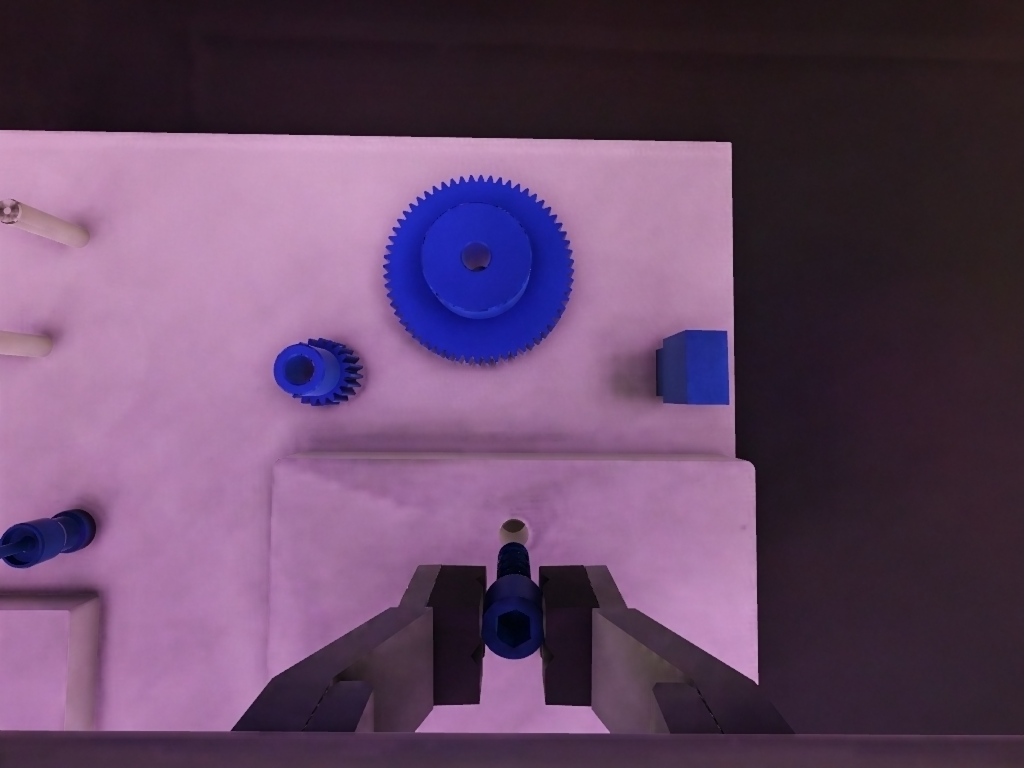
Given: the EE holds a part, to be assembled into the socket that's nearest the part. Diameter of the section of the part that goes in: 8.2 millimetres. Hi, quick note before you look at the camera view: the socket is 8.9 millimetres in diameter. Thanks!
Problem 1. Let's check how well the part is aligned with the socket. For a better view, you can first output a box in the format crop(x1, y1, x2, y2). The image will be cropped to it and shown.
crop(450, 490, 590, 630)
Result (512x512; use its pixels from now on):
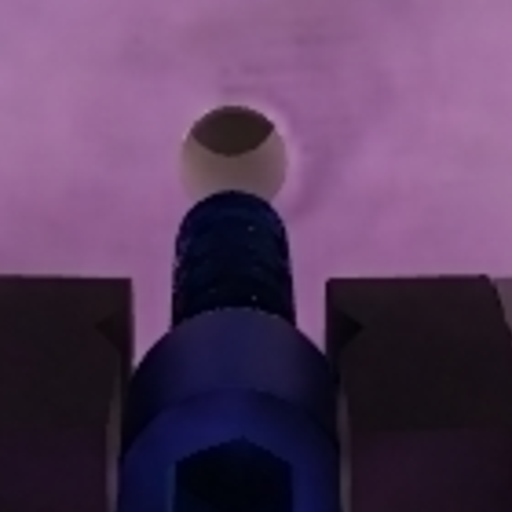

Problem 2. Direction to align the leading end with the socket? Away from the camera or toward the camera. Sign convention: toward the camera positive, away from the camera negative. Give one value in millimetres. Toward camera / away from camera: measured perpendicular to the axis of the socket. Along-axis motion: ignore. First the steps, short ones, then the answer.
Leading end at (231, 242), socket at (233, 161)
Gap along the axis ≈ 16.3 mm
Pushed straight in, it lands at (228, 159)
Its miss has a component of 2.2 px toward the camera
Scale that way ≈ 12.0 px/mm
Offset = 2.2 / 12.0 = 0.2 mm
Answer: -0.2

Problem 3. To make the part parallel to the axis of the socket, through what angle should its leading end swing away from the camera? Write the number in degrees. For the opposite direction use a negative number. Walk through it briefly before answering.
Leading end at (231, 242)
20 mm back along its center line: (230, 417)
If it were straight, that would be at (237, 392)
The difference has a component of 26.0 px away from the camera
At about 17.7 px/mm, that's 26.0 / 17.7 = 1.5 mm
Its back end leans asin(1.5 / 20) = 4° that way, so its leading end points toward the camera
Answer: 4
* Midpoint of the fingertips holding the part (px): (229, 375)
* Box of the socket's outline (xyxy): [179, 107, 286, 214]
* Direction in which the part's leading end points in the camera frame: [0.01, -0.04, 1.00]
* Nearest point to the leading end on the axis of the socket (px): (237, 244)
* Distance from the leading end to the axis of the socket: 0.4 mm
